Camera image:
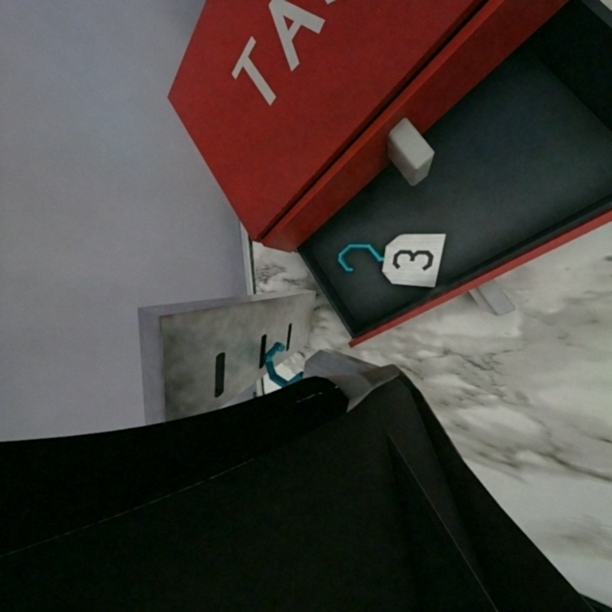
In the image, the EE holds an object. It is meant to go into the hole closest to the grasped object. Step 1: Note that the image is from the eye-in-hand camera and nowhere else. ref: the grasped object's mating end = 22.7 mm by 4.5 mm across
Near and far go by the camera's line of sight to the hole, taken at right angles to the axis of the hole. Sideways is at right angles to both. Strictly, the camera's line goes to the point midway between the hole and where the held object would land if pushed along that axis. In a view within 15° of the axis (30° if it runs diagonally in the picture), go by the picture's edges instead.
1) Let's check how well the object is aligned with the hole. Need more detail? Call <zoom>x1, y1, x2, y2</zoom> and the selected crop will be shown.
<zoom>230, 310, 330, 410</zoom>
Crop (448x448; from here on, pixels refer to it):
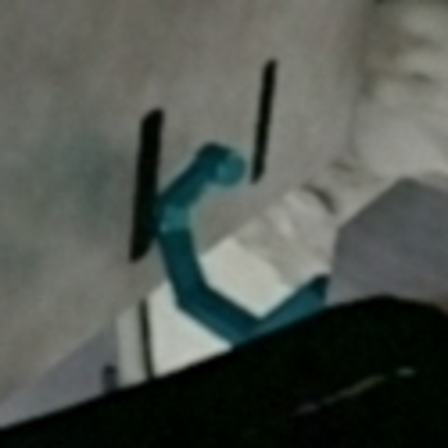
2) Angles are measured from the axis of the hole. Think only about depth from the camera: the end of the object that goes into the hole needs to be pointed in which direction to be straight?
Toward the camera
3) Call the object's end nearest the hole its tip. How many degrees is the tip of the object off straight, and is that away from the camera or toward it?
22°, away from the camera
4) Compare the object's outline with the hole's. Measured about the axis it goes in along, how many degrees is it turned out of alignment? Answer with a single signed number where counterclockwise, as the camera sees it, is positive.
-10 degrees
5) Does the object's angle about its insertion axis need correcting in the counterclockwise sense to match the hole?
Yes.
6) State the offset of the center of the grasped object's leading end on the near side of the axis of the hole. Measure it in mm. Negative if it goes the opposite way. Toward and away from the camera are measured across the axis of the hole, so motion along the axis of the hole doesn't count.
+0.5
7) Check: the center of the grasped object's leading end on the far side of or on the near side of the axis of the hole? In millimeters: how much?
0.5 mm to the near side
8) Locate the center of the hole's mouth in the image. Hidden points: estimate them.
[146, 186]
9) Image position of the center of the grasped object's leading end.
[165, 208]
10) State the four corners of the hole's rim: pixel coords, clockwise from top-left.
[140, 114], [165, 104], [151, 252], [127, 268]
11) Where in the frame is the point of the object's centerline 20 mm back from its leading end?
[254, 258]
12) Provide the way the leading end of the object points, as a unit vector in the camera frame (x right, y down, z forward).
[-0.69, -0.10, 0.72]
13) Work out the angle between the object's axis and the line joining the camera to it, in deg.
38
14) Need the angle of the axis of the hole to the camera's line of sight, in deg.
58
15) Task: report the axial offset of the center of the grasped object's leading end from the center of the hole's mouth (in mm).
4.5
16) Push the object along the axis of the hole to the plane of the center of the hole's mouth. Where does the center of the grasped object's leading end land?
[139, 198]
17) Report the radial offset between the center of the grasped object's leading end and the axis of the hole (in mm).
1.9
